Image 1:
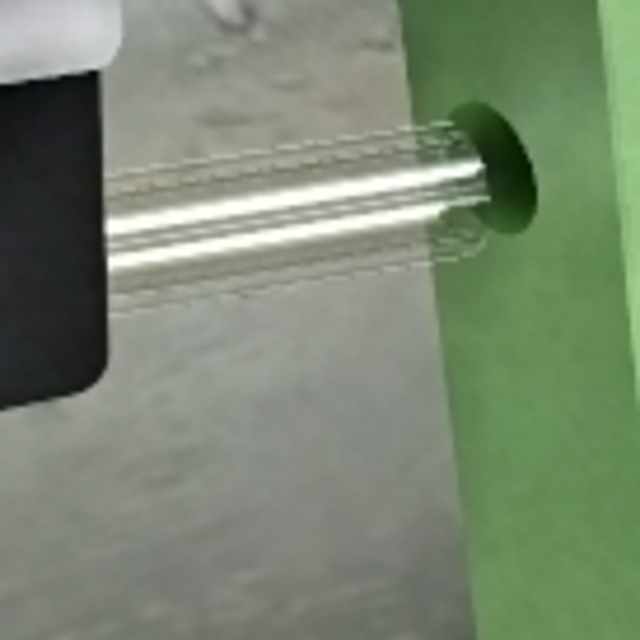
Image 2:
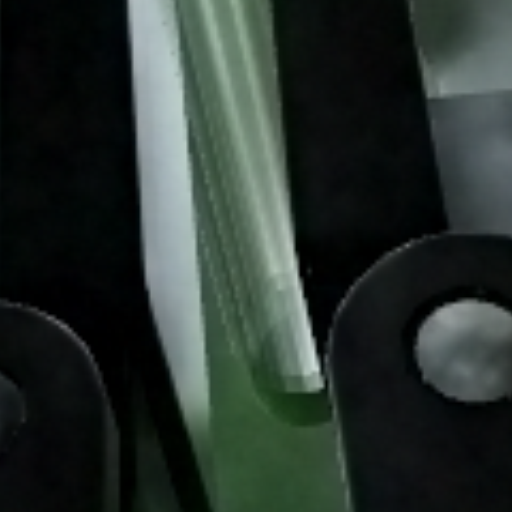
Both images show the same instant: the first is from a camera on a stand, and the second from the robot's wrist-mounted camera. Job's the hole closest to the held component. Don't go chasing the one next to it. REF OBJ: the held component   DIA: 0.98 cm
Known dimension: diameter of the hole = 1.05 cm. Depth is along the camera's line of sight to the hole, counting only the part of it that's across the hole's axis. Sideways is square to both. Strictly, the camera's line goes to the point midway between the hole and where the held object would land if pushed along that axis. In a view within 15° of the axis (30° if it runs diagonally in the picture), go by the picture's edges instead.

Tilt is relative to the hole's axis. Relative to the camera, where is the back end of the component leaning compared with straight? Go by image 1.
Away from the camera
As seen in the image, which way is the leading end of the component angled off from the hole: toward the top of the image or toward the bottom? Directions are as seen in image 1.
bottom
